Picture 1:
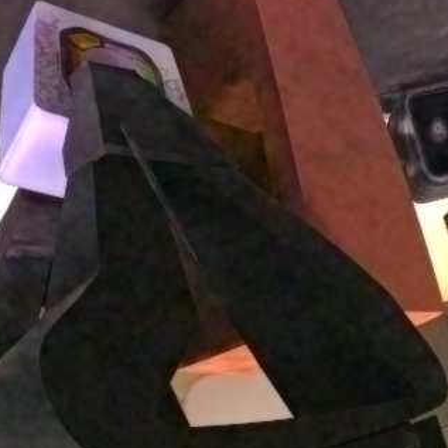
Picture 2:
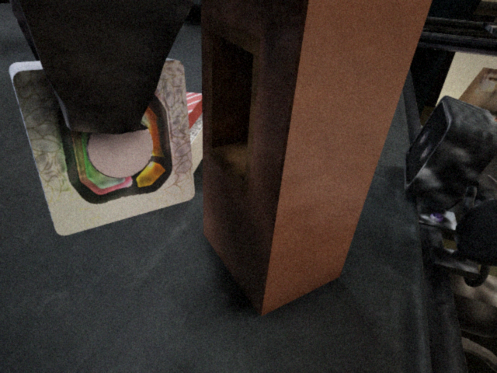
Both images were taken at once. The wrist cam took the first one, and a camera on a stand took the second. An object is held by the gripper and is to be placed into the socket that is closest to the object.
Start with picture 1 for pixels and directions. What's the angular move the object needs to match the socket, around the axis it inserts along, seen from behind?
12 degrees clockwise

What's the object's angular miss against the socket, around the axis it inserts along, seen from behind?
12 degrees counterclockwise

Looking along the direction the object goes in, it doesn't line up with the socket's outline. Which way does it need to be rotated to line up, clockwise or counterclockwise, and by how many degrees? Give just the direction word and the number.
clockwise 12

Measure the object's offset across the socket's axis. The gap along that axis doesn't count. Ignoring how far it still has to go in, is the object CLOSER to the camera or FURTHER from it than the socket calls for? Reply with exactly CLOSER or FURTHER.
FURTHER

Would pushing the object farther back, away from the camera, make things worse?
Yes

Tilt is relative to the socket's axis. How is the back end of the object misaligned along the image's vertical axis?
Tilted down

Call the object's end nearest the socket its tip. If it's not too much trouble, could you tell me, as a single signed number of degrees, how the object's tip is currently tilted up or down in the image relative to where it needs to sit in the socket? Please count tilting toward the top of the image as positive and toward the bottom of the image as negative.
+3°

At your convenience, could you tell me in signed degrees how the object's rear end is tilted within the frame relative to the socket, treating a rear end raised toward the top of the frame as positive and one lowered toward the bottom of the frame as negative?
-3°

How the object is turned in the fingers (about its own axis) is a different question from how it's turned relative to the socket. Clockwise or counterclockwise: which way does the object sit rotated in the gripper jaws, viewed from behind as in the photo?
Counterclockwise

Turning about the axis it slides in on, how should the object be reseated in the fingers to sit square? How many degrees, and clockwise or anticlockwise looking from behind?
6 degrees clockwise

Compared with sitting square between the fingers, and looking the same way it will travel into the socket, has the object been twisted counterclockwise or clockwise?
counterclockwise
